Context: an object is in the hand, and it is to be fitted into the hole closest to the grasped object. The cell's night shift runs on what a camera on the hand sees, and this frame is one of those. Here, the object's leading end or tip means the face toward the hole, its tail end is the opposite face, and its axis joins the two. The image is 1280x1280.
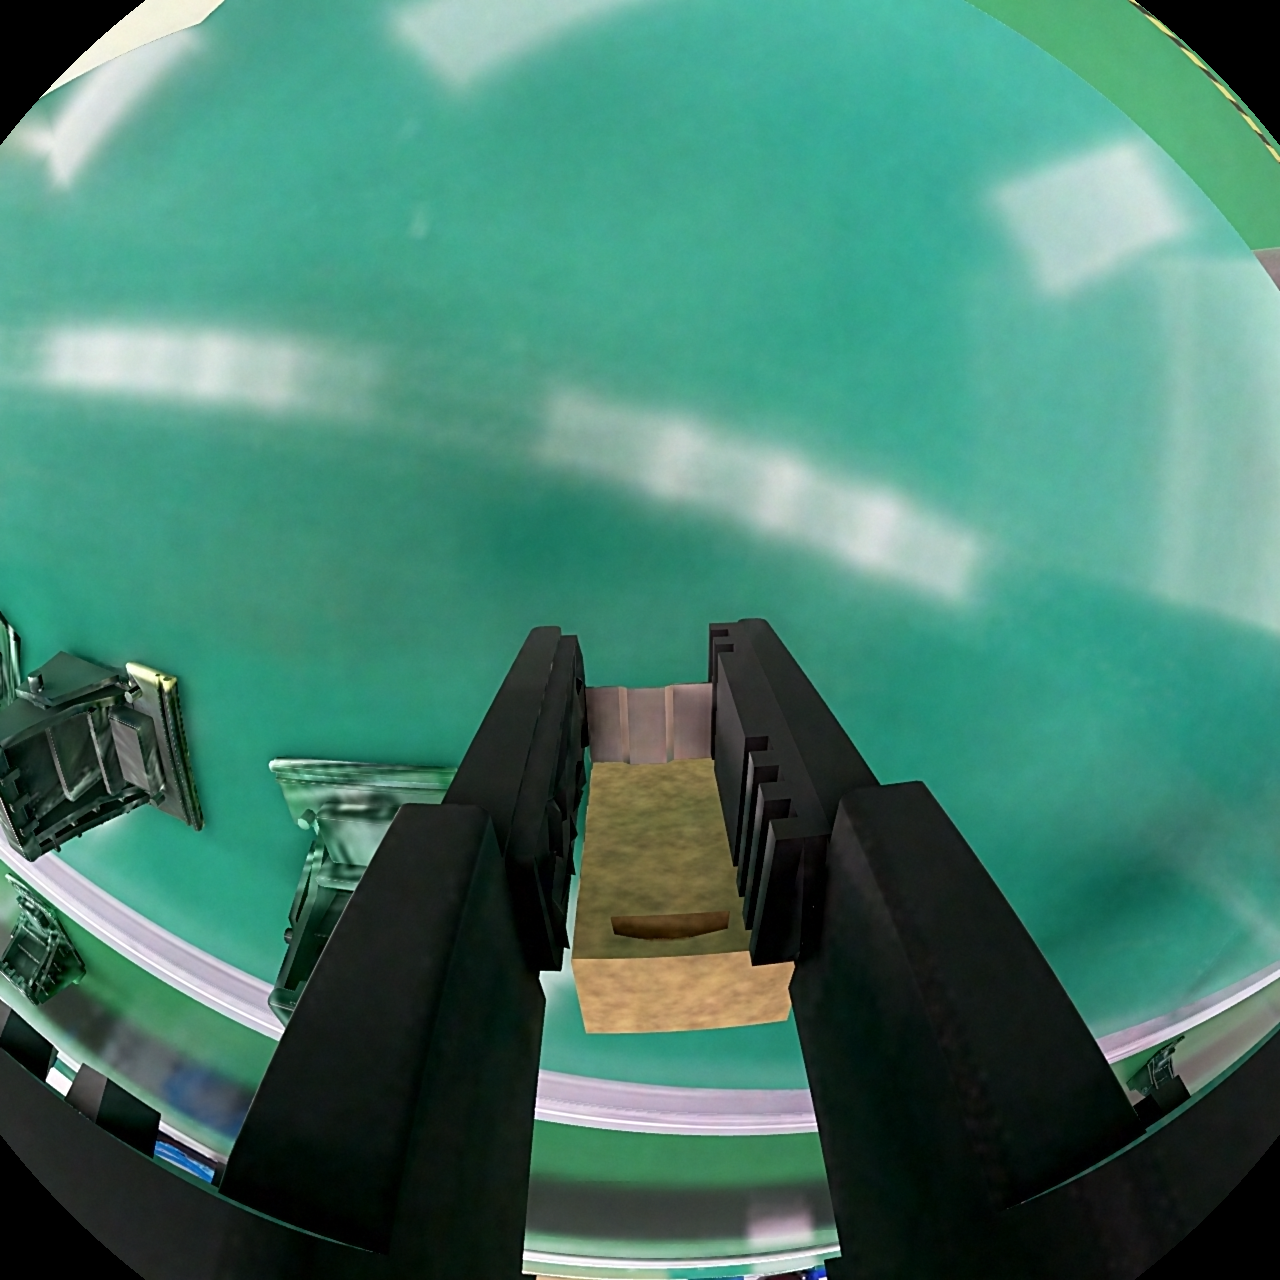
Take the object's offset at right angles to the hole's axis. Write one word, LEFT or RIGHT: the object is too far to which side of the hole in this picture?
LEFT
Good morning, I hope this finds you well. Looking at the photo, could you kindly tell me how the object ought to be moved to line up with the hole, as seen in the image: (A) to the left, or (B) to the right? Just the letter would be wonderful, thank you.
B
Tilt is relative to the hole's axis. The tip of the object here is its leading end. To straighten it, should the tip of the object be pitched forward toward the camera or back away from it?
The tip should be pitched back away from the camera.
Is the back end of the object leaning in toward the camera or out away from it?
away
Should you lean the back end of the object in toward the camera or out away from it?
toward
